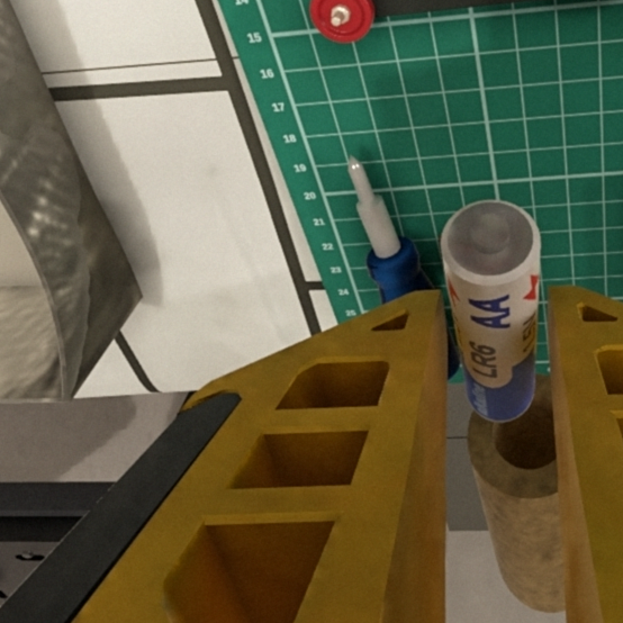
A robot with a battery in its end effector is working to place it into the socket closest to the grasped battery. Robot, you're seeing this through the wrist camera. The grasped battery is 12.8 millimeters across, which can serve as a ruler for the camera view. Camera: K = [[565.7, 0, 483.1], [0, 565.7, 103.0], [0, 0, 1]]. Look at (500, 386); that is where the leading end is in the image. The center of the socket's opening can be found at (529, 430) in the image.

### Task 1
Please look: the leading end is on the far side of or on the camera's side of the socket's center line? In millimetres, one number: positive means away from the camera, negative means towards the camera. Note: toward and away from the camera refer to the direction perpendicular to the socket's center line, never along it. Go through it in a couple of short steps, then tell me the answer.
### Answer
Leading end at (500, 386), socket at (529, 430)
Gap along the axis ≈ 16.2 mm
Pushed straight in, it lands at (509, 436)
Its miss has a component of 2.6 px towards the camera
Scale that way ≈ 4.96 px/mm
Offset = 2.6 / 4.96 = 0.5 mm
Answer: -0.5
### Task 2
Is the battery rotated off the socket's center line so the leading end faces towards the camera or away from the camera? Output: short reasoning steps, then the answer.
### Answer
If it were straight, the battery would be seen about 34° from end-on
It's seen about 20° from end-on
Its rear end leans 34 - 20 = 14° towards the camera, so its leading end points away from the camera
Answer: Away
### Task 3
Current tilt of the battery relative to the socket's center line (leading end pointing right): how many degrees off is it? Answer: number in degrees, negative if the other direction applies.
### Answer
-3
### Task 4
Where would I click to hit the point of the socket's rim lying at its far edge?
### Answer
(522, 395)
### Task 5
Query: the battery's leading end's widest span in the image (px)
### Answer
72
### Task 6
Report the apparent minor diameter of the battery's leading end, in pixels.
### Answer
68
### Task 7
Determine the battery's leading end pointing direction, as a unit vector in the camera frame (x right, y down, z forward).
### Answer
[0.05, 0.73, 0.68]
